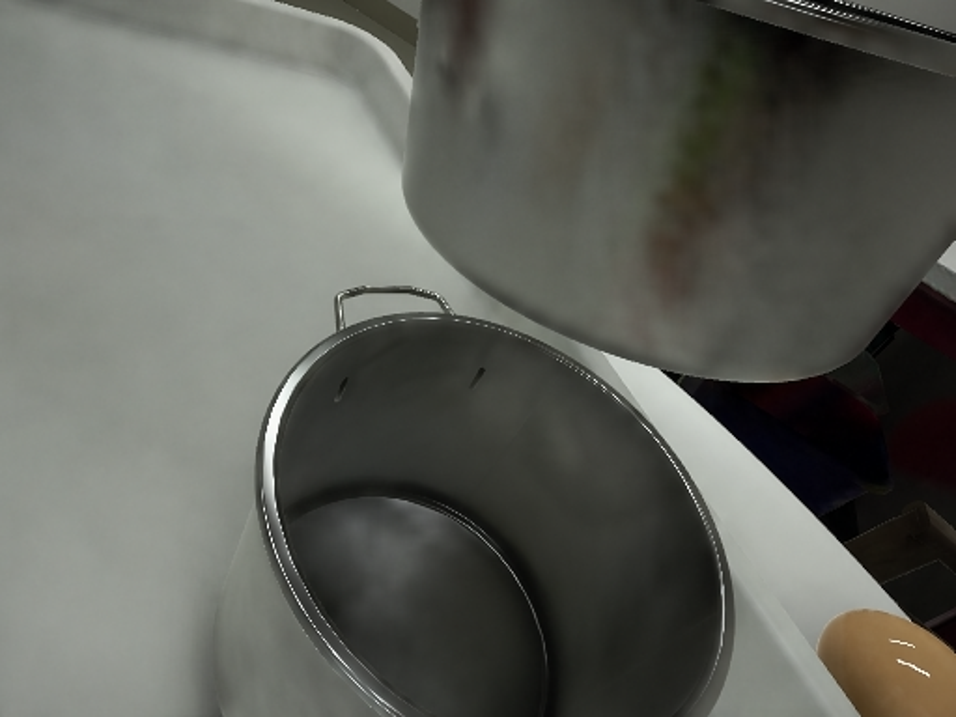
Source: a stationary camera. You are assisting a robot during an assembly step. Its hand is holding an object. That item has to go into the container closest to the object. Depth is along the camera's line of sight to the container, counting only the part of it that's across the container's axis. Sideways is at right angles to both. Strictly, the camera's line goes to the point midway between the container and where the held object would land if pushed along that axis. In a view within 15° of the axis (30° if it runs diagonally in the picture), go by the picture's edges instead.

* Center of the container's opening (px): (519, 488)
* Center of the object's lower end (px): (625, 244)
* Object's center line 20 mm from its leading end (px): (669, 139)
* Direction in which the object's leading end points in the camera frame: [-0.23, 0.78, 0.57]
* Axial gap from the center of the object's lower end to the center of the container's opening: 40.3 mm
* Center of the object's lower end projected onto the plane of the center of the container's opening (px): (526, 385)
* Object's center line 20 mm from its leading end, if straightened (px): (692, 151)
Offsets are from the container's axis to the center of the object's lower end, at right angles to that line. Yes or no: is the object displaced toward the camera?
No
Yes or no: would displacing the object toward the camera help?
Yes
